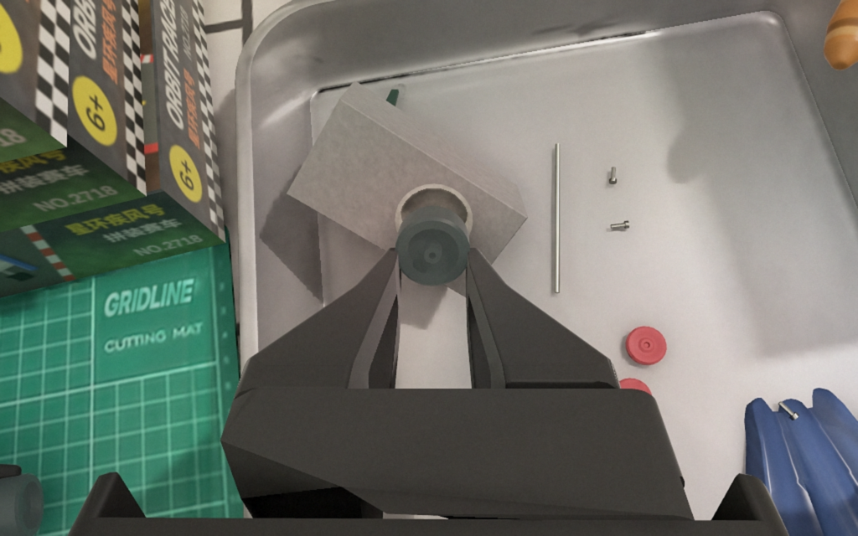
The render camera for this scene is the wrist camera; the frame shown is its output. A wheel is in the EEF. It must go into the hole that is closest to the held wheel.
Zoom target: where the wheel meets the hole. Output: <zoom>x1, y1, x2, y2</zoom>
<zoom>380, 150, 510, 280</zoom>
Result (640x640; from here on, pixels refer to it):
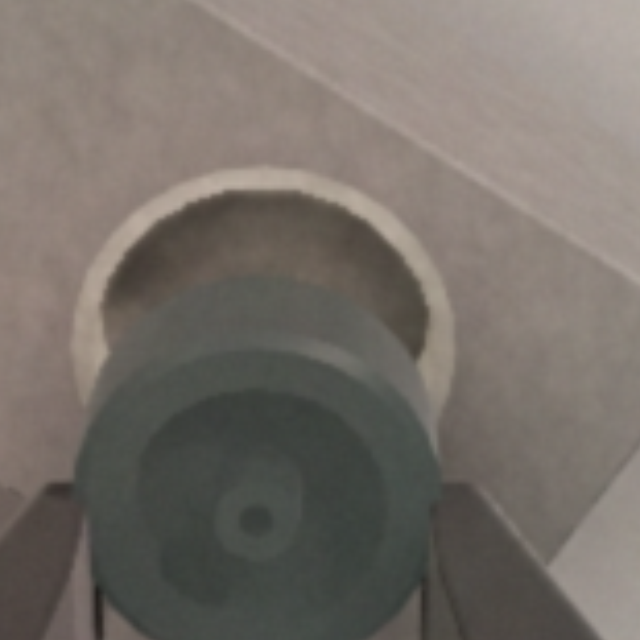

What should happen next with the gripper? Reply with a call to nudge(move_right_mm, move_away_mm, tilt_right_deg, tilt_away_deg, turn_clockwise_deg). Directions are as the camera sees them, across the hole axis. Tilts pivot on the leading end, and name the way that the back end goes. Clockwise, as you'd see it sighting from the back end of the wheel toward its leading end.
nudge(0.0, 0.0, 0, 2, 0)

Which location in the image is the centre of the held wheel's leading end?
(259, 438)

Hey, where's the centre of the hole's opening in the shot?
(263, 351)

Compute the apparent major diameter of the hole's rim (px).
339 px

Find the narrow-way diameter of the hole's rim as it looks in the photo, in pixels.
314 px

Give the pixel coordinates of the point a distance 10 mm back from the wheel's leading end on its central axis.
(257, 504)

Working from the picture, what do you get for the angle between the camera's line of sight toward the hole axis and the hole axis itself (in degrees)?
22°

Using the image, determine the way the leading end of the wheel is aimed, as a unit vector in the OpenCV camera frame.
[0.02, -0.42, 0.91]

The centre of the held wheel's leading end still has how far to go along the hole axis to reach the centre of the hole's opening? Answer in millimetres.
14.2 mm

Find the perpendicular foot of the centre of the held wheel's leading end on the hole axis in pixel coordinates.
(259, 439)

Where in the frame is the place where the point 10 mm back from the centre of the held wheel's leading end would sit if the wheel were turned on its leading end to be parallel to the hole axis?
(256, 509)

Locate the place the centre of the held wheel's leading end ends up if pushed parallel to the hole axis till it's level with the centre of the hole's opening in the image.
(263, 350)

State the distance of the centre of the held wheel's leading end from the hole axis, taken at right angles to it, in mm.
0.0 mm
